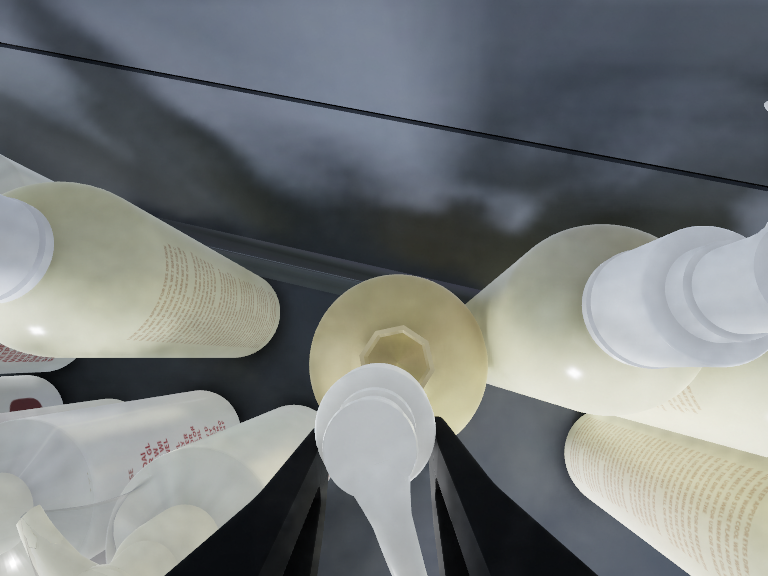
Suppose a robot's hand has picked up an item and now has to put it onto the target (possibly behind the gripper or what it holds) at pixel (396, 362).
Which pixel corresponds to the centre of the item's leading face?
[378, 415]
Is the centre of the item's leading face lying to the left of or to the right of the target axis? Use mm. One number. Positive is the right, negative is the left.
-5.0
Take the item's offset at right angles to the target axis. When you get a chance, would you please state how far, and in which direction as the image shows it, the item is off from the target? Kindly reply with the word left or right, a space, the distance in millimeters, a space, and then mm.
left 5.0 mm
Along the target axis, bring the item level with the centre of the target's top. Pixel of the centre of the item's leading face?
[380, 410]
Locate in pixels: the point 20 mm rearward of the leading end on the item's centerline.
[374, 428]
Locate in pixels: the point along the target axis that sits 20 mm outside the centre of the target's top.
[395, 363]
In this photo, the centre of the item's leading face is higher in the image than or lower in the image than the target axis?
Lower
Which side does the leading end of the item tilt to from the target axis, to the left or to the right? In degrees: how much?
0.9 degrees left
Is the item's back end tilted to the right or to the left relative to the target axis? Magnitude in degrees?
0.9 degrees right
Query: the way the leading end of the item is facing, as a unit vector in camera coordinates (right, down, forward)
[0.03, 0.16, 0.99]
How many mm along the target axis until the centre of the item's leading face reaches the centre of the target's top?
Hard to tell when looking along the axis: about 4 to 18 mm. A side view would help.
